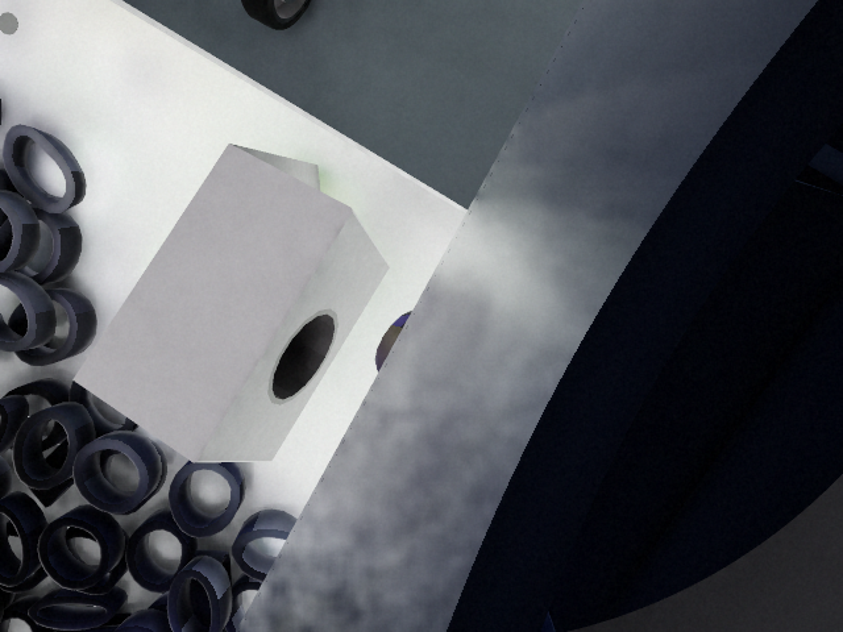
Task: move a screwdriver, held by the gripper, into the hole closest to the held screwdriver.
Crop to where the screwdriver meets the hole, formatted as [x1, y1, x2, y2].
[120, 140, 470, 490]
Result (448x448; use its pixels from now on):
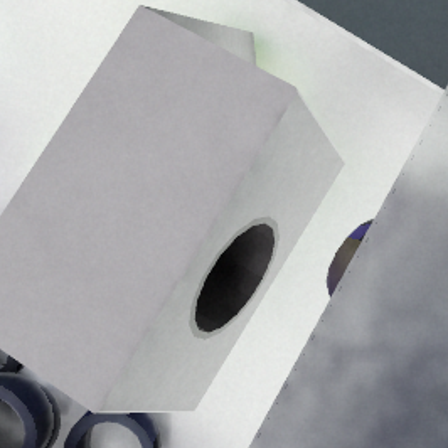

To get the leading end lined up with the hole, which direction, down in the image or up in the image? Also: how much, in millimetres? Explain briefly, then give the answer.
Leading end at (354, 256), hole at (236, 278)
Gap along the axis ≈ 21.8 mm
Pushed straight in, it lands at (272, 209)
Its miss has a component of 77.6 px up in the image
Scale that way ≈ 4.44 px/mm
Offset = 77.6 / 4.44 = 17.5 mm
Answer: down, 17.5 mm

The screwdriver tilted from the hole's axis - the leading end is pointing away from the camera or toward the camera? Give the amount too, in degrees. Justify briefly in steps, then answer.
If it were straight, the screwdriver would be seen about 76° from end-on
It's seen about 69° from end-on
Its tail end leans 76 - 69 = 7° toward the camera, so its leading end points away from the camera
Answer: away, 7°
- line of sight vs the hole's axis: 69°
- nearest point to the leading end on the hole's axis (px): (316, 326)
